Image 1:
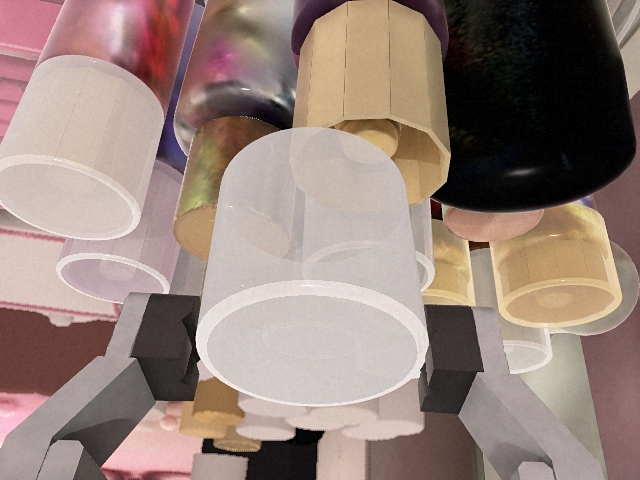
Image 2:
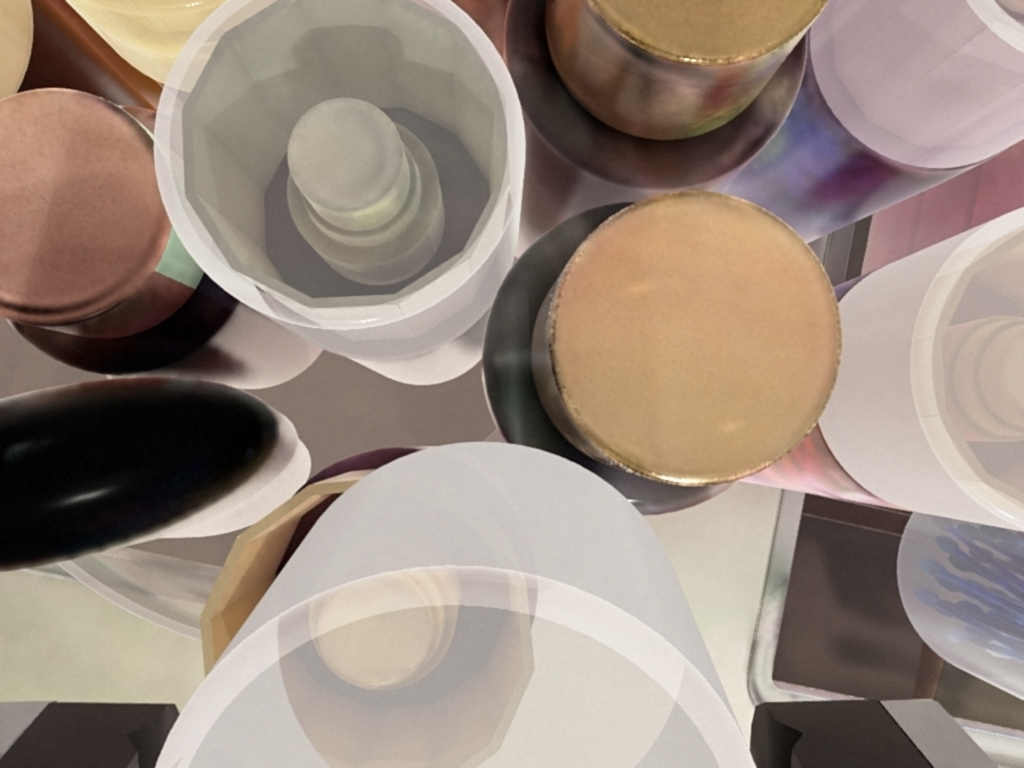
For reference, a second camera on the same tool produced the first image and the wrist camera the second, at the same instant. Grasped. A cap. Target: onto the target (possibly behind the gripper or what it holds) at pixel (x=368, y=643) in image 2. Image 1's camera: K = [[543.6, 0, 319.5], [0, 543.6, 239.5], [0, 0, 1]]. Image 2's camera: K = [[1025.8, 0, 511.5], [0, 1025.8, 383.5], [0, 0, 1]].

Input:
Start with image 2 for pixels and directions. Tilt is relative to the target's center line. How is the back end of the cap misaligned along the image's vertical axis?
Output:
Tilted down
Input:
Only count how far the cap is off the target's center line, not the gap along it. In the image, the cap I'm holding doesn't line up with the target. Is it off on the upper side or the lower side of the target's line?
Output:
upper
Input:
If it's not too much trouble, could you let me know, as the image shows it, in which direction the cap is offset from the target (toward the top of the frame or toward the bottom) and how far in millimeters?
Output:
Toward the top of the frame, 2.1 mm
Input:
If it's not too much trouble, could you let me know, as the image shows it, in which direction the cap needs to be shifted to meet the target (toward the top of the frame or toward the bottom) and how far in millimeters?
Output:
Toward the bottom of the frame, 2.1 mm
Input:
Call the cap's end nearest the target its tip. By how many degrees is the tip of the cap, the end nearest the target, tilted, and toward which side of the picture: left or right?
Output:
2.4° to the right
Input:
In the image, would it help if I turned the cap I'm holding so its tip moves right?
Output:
No
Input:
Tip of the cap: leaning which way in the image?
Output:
Right
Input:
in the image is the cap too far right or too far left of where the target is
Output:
too far right
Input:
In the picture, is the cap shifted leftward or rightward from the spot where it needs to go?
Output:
It's shifted rightward.
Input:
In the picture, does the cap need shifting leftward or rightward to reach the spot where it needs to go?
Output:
It needs shifting leftward.
